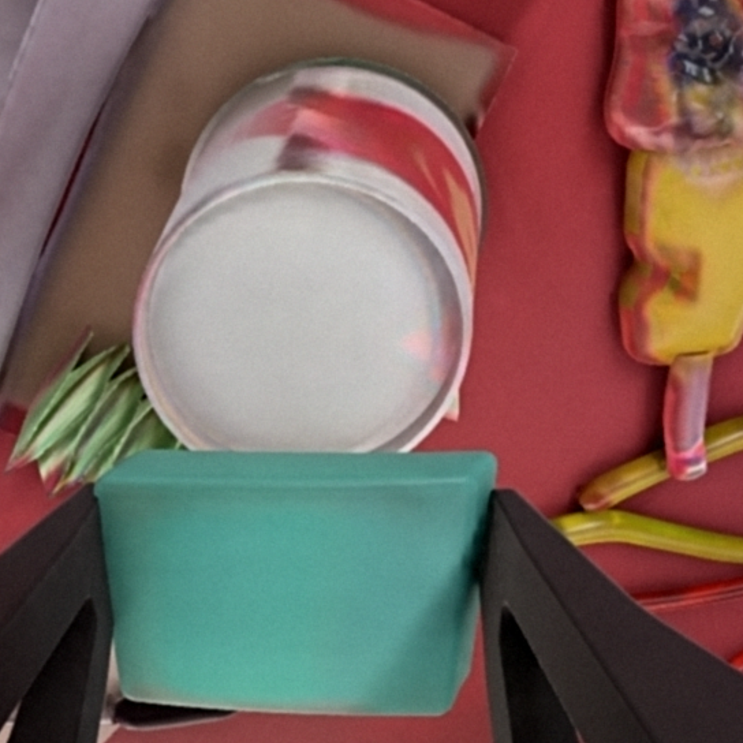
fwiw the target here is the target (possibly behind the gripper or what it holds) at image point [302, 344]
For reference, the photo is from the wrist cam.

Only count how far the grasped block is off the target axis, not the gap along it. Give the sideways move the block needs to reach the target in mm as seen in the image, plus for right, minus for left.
-2.7 mm
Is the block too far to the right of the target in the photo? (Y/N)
Y
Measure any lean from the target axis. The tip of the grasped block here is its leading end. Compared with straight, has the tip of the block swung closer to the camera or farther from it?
farther
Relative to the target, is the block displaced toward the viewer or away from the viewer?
Away from the viewer
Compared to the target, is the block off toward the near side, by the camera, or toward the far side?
Toward the far side, 21.0 mm.
